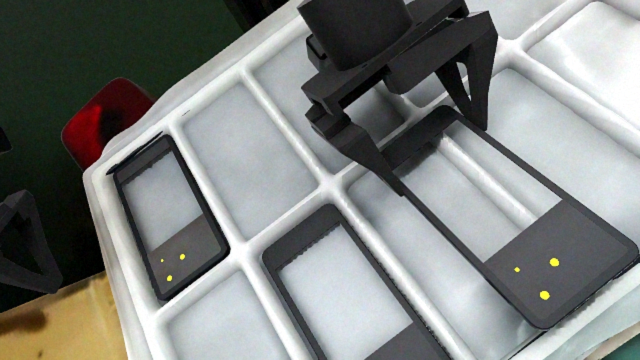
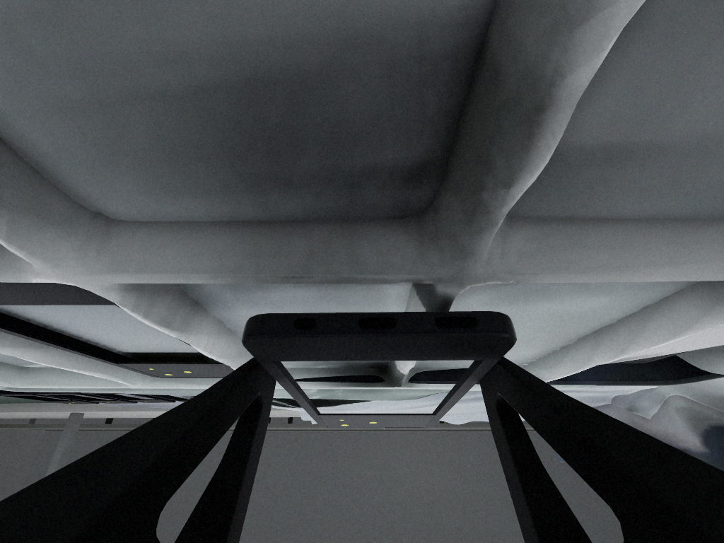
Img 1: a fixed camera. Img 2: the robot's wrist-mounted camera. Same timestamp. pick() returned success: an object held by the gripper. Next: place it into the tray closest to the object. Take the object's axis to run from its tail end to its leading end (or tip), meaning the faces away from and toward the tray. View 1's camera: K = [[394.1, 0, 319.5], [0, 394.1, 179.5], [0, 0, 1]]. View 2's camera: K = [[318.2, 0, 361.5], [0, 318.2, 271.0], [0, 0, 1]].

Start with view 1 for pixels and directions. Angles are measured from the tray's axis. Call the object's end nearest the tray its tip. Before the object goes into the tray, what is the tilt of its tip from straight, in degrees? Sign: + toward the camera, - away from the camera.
+4°

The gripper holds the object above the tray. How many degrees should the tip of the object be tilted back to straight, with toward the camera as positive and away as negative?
-4°

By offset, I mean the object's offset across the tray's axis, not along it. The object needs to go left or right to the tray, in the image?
Left

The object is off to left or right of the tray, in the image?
Right

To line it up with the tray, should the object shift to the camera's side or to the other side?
the camera's side

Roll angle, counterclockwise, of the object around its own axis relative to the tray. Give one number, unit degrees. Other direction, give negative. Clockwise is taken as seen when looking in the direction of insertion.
+1

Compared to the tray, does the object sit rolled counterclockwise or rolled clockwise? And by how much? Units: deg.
Counterclockwise, 1 degree

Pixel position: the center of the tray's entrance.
(447, 229)

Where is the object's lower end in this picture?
(484, 201)

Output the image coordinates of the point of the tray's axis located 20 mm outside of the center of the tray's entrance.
(447, 221)

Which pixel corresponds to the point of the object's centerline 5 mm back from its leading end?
(484, 198)

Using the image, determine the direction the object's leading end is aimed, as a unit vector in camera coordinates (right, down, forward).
[0.35, 0.47, 0.81]

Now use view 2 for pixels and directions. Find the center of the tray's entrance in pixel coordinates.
(315, 360)

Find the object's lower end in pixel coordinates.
(376, 387)

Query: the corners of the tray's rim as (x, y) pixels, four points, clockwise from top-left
(81, 283), (450, 281), (396, 386), (270, 386)

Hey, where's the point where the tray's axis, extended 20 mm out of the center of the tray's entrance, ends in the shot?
(312, 403)

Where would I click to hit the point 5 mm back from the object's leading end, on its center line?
(376, 398)

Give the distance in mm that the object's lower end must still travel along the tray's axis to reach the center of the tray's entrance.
12.5 mm

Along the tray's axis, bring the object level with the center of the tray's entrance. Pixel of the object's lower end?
(375, 361)

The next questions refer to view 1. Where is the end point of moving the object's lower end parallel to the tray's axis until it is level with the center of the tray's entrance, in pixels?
(483, 207)
